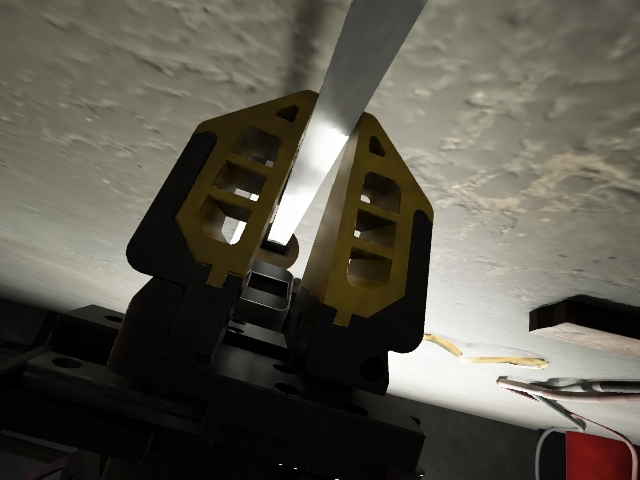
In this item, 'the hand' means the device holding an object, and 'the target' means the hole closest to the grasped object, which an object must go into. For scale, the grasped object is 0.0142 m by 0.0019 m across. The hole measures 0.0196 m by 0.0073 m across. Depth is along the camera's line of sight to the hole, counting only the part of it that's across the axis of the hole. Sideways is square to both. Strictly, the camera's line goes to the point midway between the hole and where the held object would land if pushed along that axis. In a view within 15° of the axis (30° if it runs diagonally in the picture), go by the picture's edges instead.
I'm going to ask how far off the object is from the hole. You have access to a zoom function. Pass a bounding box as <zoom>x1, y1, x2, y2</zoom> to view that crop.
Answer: <zoom>230, 190, 330, 290</zoom>
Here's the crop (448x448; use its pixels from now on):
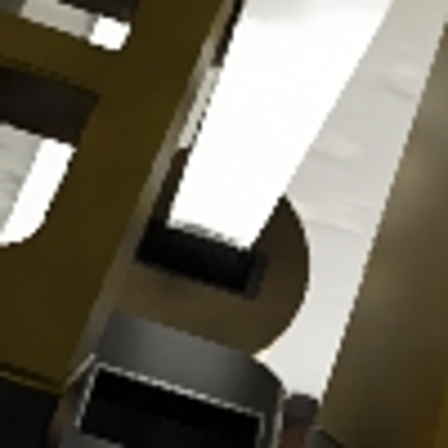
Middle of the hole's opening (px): (195, 256)
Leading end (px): (209, 232)
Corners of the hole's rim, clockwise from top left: (145, 218), (257, 254), (245, 293), (133, 258)
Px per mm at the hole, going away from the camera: 5.6
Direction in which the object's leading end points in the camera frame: [-0.21, 0.23, 0.95]
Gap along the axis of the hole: 8.6 mm
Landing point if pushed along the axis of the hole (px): (201, 248)
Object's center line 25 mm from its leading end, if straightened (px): (234, 180)

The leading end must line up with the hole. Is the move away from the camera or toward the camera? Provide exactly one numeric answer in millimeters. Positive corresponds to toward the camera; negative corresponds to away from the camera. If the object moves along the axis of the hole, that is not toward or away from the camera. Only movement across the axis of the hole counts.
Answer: +1.7

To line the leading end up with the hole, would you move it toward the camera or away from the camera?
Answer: Toward

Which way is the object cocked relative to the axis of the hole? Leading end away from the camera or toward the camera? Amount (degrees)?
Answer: 5.7 deg away

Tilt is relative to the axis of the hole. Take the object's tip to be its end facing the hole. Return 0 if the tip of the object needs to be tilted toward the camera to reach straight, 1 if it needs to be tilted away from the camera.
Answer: 0
